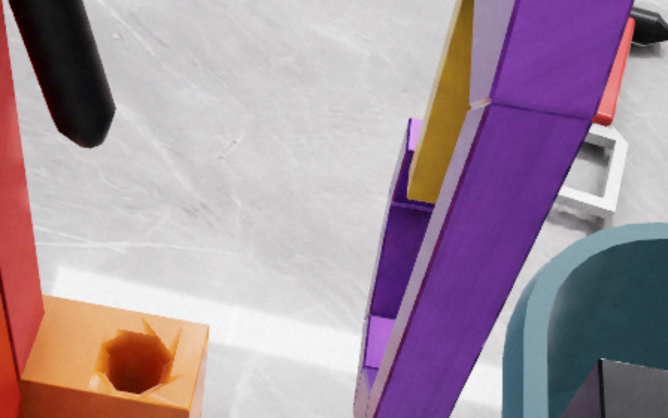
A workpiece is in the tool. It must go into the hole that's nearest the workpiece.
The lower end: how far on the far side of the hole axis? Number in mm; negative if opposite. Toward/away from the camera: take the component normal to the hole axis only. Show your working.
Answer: Lower end at (93, 140), hole at (134, 364)
Gap along the axis ≈ 46.9 mm
Pushed straight in, it lands at (106, 359)
Its miss has a component of 5.7 px away from the camera
Scale that way ≈ 5.5 px/mm
Offset = 5.7 / 5.5 = 1.0 mm
Answer: 1.0
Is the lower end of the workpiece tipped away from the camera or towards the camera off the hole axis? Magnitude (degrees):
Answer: towards, 7 degrees
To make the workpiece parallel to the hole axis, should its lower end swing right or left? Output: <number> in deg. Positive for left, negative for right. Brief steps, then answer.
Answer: Lower end at (93, 140)
10 mm back along its center line: (68, 69)
If it were straight, that would be at (88, 74)
The difference has a component of 20.3 px left
At about 9.32 px/mm, that's 20.3 / 9.32 = 2.2 mm
Its upper end leans asin(2.2 / 10) = 13° that way, so its lower end points right
Answer: 13
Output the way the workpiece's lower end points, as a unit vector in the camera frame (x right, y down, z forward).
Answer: [0.17, 0.66, 0.73]
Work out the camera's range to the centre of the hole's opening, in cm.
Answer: 15.3 cm
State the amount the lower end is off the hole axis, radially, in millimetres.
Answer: 4.4 mm
